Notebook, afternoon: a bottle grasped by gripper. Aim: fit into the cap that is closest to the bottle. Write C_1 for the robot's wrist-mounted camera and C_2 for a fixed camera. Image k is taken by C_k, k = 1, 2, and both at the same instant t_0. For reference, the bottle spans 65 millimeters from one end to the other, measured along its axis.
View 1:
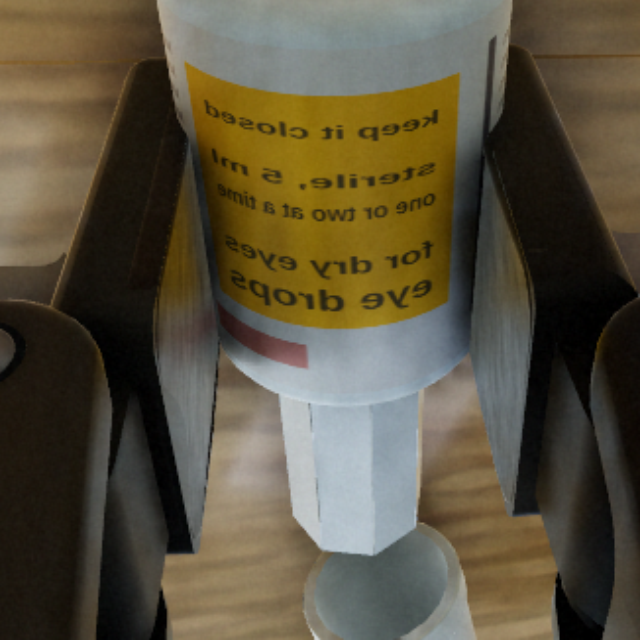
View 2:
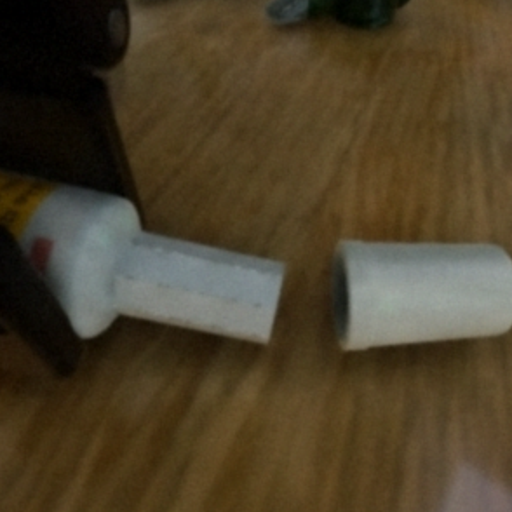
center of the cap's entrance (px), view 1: (380, 582)
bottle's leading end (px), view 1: (357, 500)
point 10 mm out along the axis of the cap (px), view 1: (359, 527)
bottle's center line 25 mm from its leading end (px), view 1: (351, 345)
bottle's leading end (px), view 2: (276, 303)
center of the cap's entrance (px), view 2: (339, 295)
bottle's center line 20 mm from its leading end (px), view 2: (167, 280)
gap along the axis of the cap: 11.3 mm
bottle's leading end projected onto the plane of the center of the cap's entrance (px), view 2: (337, 301)
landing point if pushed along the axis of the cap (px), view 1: (381, 562)

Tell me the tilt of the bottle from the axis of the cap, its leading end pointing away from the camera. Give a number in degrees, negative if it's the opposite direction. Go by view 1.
9

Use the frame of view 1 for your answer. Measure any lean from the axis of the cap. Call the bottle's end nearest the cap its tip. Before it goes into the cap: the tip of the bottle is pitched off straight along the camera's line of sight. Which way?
Away from the lens

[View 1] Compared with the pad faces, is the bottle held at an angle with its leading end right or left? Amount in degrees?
0°

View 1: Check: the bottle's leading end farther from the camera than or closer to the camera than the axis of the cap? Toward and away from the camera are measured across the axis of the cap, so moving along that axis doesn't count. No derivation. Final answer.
farther

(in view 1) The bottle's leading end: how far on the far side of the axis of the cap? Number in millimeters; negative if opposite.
2.8

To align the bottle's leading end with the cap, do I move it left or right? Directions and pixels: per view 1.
left

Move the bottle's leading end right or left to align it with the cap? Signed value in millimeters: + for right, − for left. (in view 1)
-0.9
